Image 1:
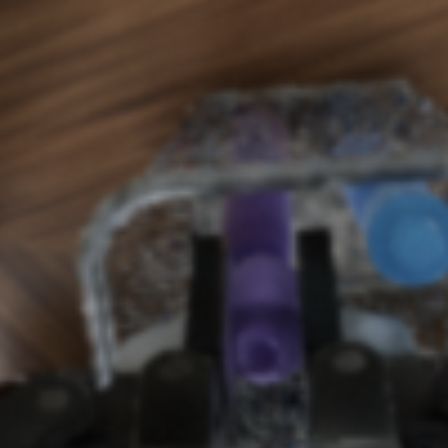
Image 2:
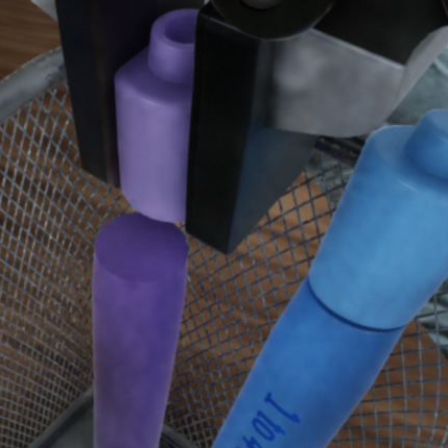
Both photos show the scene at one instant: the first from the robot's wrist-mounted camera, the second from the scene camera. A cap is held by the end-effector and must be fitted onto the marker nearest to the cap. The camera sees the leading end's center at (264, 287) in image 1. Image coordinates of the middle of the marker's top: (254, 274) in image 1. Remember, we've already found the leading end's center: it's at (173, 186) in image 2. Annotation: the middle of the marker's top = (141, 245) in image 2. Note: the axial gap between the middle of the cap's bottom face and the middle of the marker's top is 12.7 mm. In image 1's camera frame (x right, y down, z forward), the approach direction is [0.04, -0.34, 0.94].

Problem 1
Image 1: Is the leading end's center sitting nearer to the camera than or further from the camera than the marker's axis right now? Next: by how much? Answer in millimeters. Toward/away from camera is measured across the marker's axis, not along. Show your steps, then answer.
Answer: Image 1: leading end at (264, 287), marker at (254, 274)
Image 2: leading end at (173, 186), marker at (141, 245)
Let g be the gap along the axis, d the offset away from image 1's camera, and s the offset to the right in image 1
s ≈ 2.1 mm
In image 1 it looks 2.7 mm out along the axis: 0.46 g + 0.89 d - 0.01 s = 2.7
In image 2 it looks 9.4 mm out along the axis: 0.65 g - 0.61 d - 0.46 s = 9.4
Solving: g = 12.7 mm, d = -3.5 mm
Answer: Nearer, 3.5 mm

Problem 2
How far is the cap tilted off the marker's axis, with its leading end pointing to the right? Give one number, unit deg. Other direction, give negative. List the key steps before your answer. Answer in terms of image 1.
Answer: Leading end at (264, 287)
20 mm back along its center line: (263, 339)
If it were straight, that would be at (265, 338)
The difference has a component of 2.4 px to the left
At about 5.4 px/mm, that's 2.4 / 5.4 = 0.4 mm
Its rear end leans asin(0.4 / 20) = 1° that way, so its leading end points to the right
Answer: +1
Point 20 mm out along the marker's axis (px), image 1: (254, 320)
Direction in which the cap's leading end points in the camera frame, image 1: [0.06, -0.36, 0.93]
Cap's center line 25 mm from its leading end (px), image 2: (189, 35)
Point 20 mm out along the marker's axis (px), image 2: (150, 154)
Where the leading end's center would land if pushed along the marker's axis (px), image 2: (164, 240)
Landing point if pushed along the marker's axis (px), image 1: (263, 259)

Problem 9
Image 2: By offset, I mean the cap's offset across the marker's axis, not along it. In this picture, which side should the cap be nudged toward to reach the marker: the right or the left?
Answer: It should be nudged toward the left.

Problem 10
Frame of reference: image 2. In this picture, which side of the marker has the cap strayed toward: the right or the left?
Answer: It has strayed toward the right.
